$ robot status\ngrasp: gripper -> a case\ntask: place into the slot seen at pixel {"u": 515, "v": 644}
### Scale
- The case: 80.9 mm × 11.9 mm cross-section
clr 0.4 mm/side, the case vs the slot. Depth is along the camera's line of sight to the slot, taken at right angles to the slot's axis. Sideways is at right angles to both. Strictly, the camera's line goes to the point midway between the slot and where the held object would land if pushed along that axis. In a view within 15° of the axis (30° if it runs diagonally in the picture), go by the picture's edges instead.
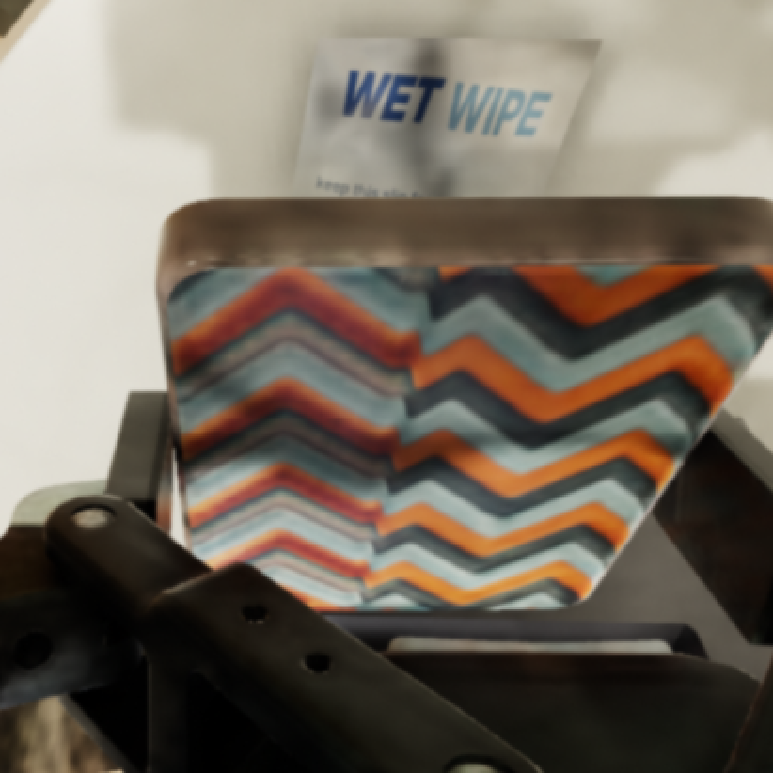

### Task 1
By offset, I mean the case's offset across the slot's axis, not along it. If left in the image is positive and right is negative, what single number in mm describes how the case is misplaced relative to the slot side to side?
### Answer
+28.5 mm
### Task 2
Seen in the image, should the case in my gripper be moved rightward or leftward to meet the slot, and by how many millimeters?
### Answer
Rightward, 28.5 mm
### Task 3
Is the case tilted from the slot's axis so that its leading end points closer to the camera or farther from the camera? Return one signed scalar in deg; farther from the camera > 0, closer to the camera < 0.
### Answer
16
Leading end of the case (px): (385, 587)
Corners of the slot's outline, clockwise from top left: (317, 615), (692, 623), (716, 673), (322, 666)
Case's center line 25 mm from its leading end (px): (401, 530)
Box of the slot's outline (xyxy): [317, 615, 716, 673]
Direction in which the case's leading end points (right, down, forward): [-0.01, 0.56, 0.83]
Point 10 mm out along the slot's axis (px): (527, 613)
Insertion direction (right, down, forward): [-0.08, 0.76, 0.65]
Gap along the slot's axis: 5.5 mm
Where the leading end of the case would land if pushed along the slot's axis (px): (381, 603)
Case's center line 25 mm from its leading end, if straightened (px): (406, 502)
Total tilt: 16 degrees
